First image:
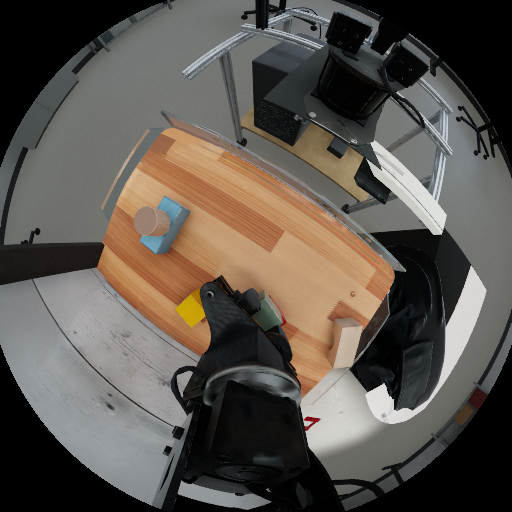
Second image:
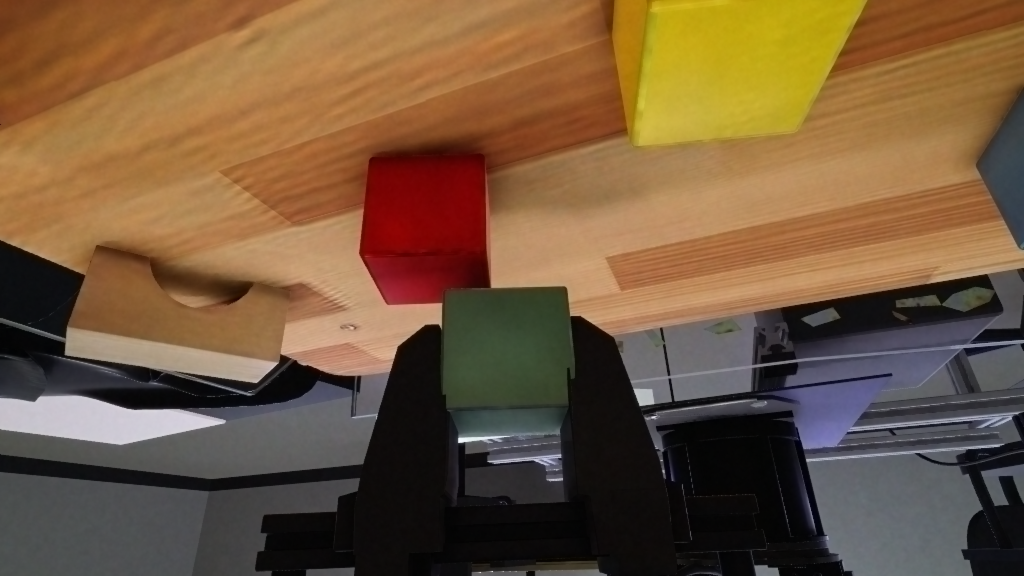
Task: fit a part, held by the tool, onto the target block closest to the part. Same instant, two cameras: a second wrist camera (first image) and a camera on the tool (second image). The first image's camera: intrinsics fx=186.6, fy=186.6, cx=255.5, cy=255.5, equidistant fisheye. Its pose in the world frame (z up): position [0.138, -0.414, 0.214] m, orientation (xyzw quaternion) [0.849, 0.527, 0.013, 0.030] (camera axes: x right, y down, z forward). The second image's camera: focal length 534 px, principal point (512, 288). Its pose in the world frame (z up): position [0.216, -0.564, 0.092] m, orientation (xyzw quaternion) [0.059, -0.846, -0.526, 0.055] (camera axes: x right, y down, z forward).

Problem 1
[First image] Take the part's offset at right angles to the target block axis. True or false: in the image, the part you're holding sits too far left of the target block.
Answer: True
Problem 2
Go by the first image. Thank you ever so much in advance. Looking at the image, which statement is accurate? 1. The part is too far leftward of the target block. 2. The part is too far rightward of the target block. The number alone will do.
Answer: 1
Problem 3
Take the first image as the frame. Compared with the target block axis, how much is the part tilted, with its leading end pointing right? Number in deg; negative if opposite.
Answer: 1
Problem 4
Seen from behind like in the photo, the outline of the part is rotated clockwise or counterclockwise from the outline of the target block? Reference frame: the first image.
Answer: clockwise
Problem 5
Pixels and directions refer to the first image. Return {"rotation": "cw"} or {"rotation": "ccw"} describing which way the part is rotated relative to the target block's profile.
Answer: {"rotation": "cw"}
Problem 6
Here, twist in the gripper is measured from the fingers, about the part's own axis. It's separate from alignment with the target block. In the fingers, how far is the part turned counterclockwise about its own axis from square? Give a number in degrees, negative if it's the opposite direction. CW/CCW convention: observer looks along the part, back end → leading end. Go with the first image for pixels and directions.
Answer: -1
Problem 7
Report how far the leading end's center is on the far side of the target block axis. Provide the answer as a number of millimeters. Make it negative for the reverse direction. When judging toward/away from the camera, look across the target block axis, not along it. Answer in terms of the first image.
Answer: -17.5
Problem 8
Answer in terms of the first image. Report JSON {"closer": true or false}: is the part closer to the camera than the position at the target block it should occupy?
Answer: {"closer": true}
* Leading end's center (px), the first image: (259, 308)
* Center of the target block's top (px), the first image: (268, 320)
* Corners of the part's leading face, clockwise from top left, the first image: (239, 304), (264, 288), (280, 312), (256, 326)
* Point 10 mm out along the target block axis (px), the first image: (268, 324)
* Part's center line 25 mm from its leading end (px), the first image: (259, 318)
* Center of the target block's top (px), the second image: (431, 281)
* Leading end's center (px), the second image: (504, 312)
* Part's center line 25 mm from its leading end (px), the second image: (508, 409)
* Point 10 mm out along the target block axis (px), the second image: (429, 317)
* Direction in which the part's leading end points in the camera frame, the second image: [-0.04, -0.89, 0.45]
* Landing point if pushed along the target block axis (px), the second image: (503, 284)
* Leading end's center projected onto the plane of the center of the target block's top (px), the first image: (259, 305)
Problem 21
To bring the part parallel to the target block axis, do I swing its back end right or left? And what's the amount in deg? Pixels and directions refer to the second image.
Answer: 0 deg
